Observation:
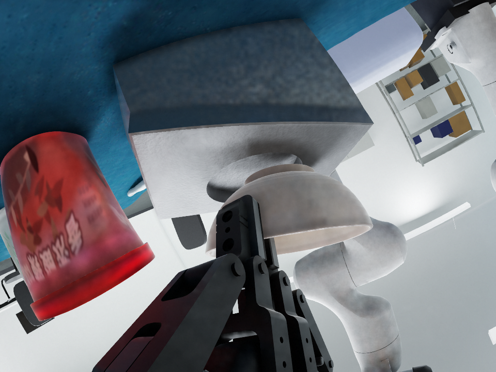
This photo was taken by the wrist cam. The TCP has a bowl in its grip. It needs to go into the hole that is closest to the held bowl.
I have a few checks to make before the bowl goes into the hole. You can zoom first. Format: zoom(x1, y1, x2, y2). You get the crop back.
zoom(170, 50, 420, 300)
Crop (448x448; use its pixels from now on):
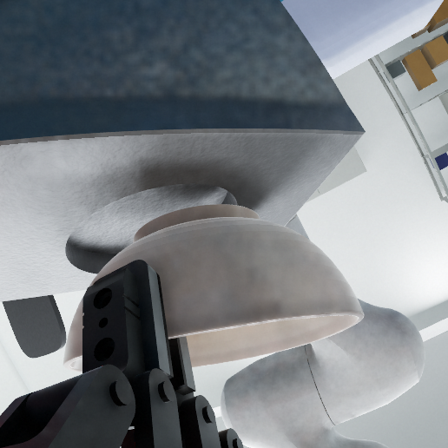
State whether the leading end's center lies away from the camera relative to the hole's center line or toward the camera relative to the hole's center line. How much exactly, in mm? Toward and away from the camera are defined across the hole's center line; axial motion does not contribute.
Toward, 3.4 mm
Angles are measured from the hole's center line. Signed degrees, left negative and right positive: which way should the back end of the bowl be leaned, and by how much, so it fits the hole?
+9°
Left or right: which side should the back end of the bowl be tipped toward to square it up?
Right
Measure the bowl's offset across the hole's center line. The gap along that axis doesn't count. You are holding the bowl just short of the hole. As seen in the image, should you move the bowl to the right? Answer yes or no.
No
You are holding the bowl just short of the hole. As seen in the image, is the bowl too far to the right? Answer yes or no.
Yes
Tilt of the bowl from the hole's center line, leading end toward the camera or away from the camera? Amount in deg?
Toward, 3°
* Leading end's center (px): (196, 233)
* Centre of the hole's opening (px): (153, 235)
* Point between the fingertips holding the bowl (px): (134, 304)
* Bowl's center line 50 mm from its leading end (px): (215, 346)
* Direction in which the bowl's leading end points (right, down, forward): [-0.11, -0.92, 0.37]
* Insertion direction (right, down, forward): [-0.24, -0.87, 0.43]
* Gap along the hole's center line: 7.0 mm
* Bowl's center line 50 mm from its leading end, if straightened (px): (233, 341)
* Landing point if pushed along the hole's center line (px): (192, 219)
